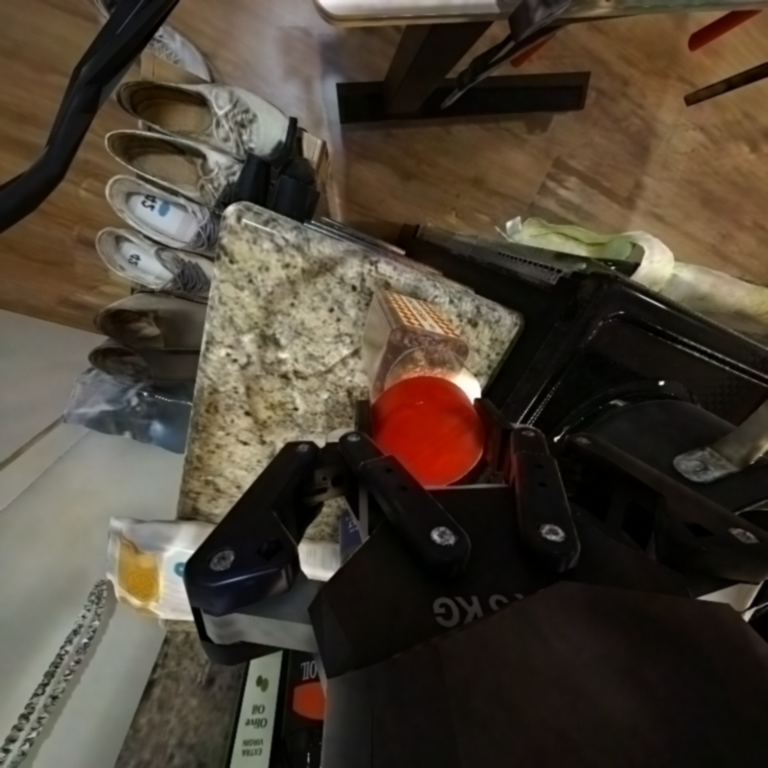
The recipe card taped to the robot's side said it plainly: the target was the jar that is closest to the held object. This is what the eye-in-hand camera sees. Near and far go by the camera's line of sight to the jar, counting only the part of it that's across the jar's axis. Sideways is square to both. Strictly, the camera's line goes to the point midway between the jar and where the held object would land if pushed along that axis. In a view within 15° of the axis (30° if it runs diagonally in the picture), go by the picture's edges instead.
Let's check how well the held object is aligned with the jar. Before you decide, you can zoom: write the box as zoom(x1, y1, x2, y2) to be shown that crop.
zoom(310, 330, 550, 570)
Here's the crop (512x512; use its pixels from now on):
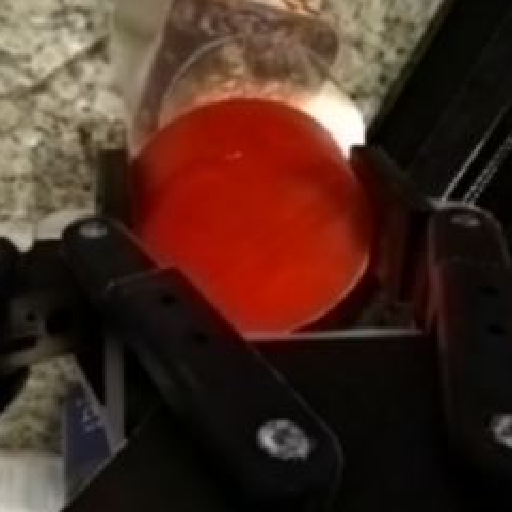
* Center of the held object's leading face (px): [235, 198]
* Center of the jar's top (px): [270, 159]
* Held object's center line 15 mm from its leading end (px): [247, 236]
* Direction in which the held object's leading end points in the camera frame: [-0.08, -0.47, 0.88]
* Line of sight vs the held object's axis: 37 deg
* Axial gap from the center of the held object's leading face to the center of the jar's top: 8.2 mm
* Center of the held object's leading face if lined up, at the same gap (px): [279, 176]
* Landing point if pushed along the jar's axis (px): [228, 180]
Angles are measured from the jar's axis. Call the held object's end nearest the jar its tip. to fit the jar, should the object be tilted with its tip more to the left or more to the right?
left
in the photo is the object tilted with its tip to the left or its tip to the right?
right
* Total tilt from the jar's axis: 3 deg
